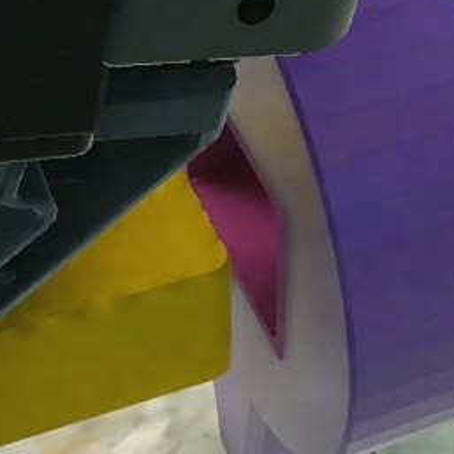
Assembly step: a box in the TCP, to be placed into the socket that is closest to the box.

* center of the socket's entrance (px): (228, 194)
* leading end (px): (195, 242)
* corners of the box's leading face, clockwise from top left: (153, 107), (237, 262), (236, 376), (160, 226)
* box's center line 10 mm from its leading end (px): (121, 263)
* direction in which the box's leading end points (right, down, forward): [0.90, -0.29, 0.32]
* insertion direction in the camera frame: [0.90, -0.31, 0.31]
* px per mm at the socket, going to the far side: 1.9
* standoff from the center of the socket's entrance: 6.1 mm
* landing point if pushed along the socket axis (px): (239, 230)
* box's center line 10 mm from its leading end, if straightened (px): (121, 264)

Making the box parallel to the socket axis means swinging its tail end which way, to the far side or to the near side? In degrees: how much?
1° to the far side

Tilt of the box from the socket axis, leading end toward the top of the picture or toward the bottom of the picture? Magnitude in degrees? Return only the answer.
1° down

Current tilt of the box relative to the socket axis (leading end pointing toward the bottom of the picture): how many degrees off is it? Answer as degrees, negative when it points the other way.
1

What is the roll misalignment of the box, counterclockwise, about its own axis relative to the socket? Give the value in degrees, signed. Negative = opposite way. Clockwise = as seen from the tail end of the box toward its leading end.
1
